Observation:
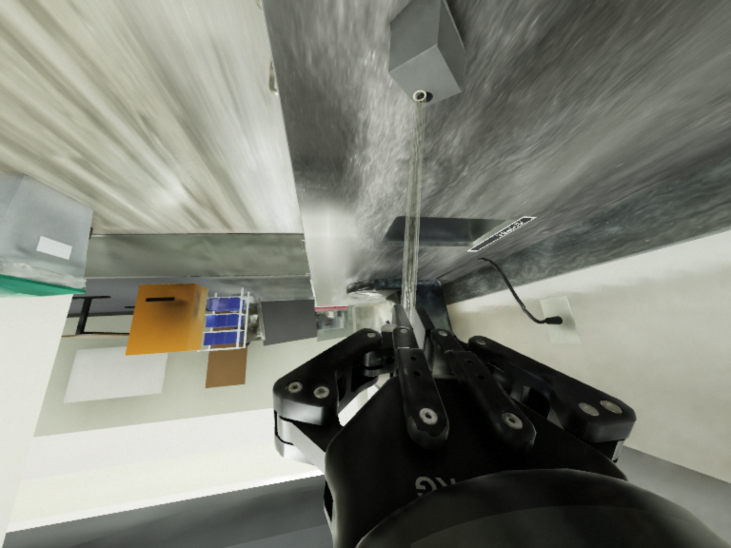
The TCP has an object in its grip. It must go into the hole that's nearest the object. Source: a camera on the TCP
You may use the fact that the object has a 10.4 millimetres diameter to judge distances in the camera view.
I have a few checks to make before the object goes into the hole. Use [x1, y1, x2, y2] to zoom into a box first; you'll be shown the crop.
[360, 60, 460, 160]
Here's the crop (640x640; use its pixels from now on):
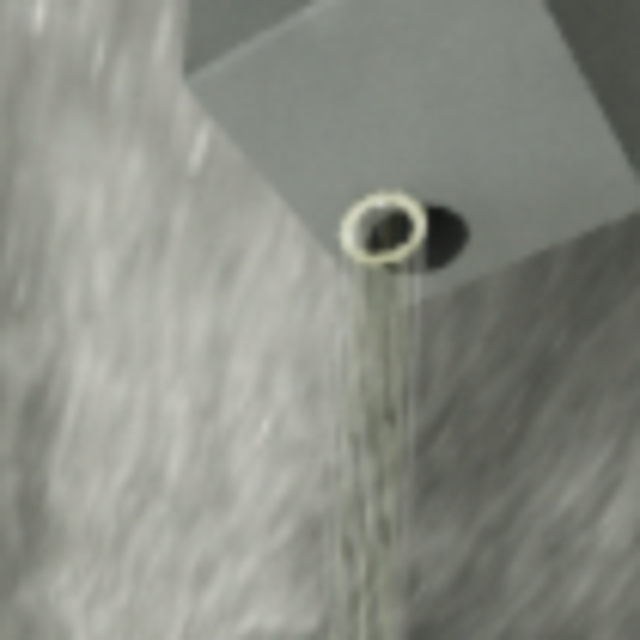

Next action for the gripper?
Swing the object's back end 7° further from the camera, pivoting on its leading end. Shift the object 4.3 mm to the right and 3.8 mm further from the camera. Then push it straight in.

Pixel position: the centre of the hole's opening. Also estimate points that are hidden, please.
(417, 241)

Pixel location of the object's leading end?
(382, 228)

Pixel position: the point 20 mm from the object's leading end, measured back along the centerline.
(374, 386)

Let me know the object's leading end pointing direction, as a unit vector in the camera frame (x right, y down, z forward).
[0.06, -1.00, 0.05]

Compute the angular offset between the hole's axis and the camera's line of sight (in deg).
56°

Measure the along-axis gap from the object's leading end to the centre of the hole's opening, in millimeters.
0.8 mm

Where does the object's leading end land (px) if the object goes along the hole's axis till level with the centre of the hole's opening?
(383, 221)

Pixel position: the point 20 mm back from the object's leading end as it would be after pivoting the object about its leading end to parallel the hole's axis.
(369, 399)

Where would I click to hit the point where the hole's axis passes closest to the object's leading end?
(417, 247)
